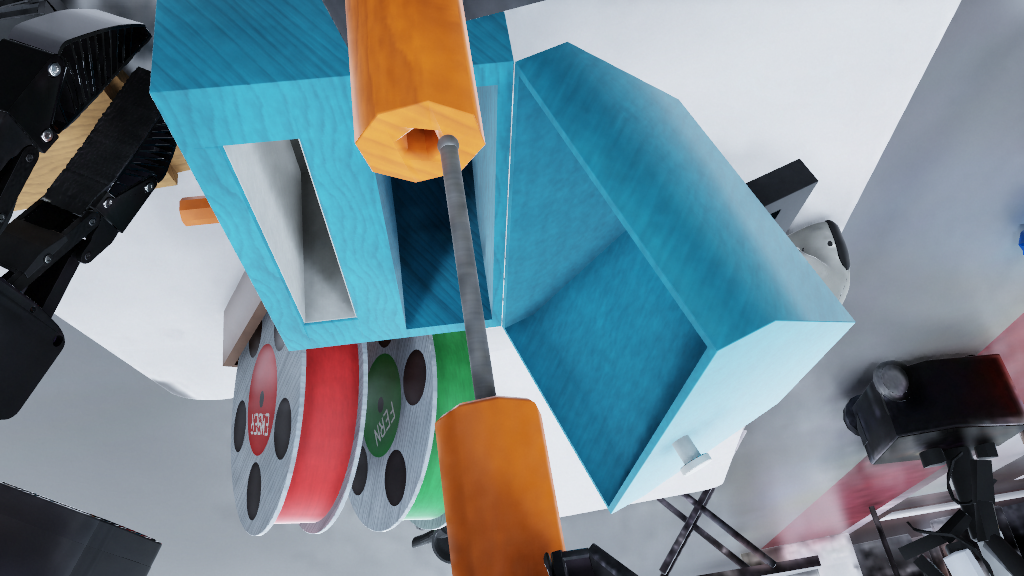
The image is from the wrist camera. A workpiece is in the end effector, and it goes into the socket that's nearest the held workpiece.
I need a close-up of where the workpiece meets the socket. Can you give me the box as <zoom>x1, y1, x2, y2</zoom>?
<zoom>210, 0, 600, 390</zoom>
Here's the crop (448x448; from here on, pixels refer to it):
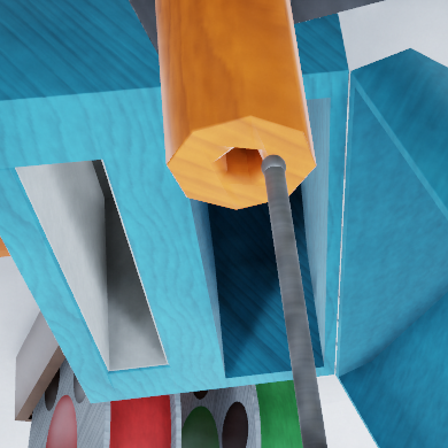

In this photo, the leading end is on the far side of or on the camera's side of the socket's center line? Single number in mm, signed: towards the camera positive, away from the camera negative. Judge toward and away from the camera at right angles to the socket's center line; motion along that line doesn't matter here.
11.3

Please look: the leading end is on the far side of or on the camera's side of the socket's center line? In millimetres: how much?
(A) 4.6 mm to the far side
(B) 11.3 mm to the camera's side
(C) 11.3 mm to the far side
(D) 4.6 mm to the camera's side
B

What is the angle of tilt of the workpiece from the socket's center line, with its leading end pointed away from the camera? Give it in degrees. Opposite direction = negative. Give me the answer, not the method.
0

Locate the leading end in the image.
(272, 157)

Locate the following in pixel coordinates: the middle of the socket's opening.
(243, 166)

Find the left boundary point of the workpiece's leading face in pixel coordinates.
(259, 158)

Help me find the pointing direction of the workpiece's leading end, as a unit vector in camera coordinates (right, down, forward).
[-0.15, -0.88, 0.45]

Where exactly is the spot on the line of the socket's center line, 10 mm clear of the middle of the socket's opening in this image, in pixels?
(249, 219)

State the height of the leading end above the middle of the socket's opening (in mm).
7.6 mm

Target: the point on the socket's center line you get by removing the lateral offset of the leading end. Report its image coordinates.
(247, 206)

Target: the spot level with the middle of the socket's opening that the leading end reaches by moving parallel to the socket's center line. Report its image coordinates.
(266, 116)
